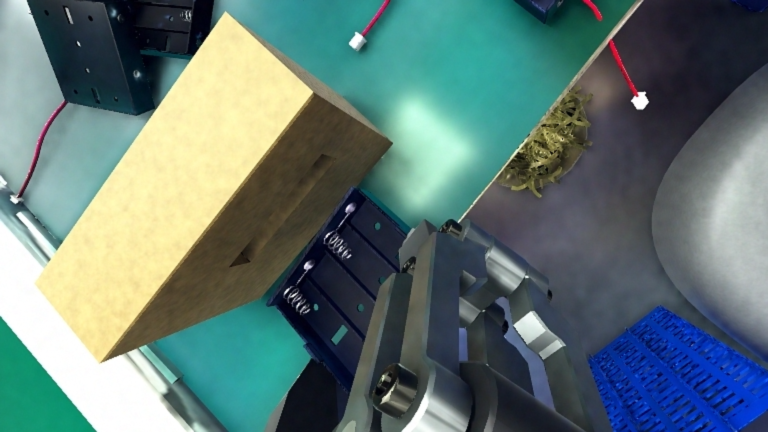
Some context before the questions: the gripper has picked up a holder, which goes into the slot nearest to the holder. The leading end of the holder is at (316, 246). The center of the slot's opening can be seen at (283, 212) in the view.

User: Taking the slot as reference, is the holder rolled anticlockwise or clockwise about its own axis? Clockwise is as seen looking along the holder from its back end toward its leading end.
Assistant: anticlockwise

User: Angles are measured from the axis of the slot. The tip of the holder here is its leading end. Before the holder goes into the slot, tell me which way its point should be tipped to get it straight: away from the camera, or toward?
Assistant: Toward

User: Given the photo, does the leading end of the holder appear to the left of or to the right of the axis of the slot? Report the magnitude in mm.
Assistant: 0.3 mm left
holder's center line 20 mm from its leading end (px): (347, 279)
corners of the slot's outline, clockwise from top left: (321, 153), (336, 158), (250, 262), (228, 267)
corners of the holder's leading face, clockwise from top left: (350, 184), (368, 190), (287, 300), (263, 303)

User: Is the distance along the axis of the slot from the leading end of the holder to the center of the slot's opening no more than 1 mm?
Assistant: no
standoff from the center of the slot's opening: 21.1 mm
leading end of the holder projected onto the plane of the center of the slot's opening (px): (282, 212)
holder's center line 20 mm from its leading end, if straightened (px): (349, 280)
